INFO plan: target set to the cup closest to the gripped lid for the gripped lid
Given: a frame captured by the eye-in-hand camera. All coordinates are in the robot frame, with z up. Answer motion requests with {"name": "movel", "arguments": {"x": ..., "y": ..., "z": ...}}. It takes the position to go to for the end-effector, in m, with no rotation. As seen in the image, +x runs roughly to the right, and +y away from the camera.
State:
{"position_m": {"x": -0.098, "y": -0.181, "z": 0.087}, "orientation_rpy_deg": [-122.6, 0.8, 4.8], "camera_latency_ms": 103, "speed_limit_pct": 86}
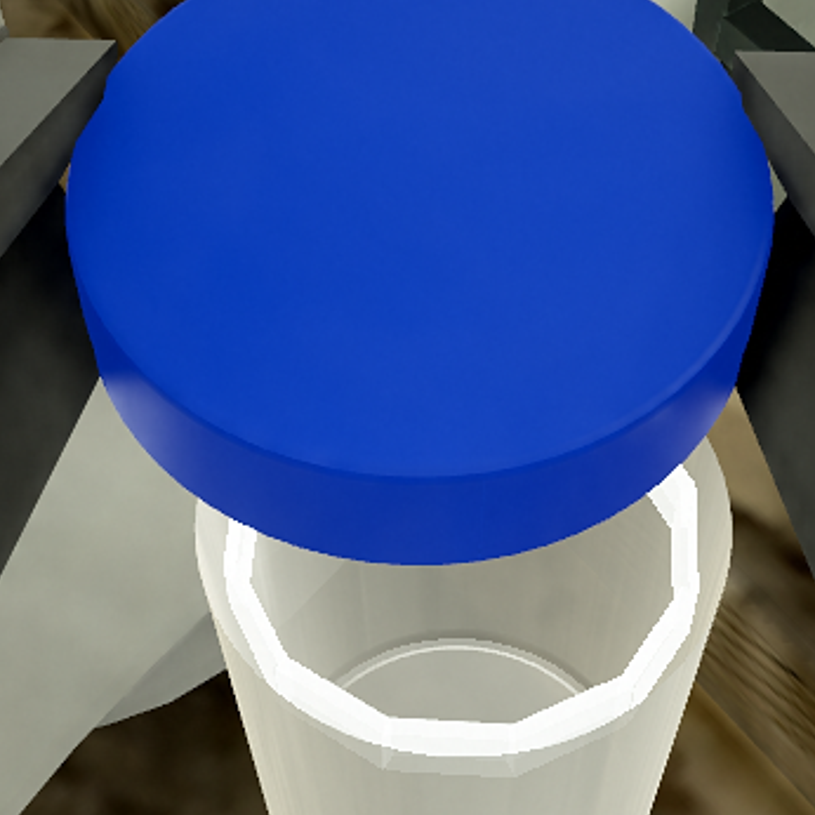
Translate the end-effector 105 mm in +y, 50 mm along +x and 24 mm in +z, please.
{"name": "movel", "arguments": {"x": -0.048, "y": -0.076, "z": 0.111}}
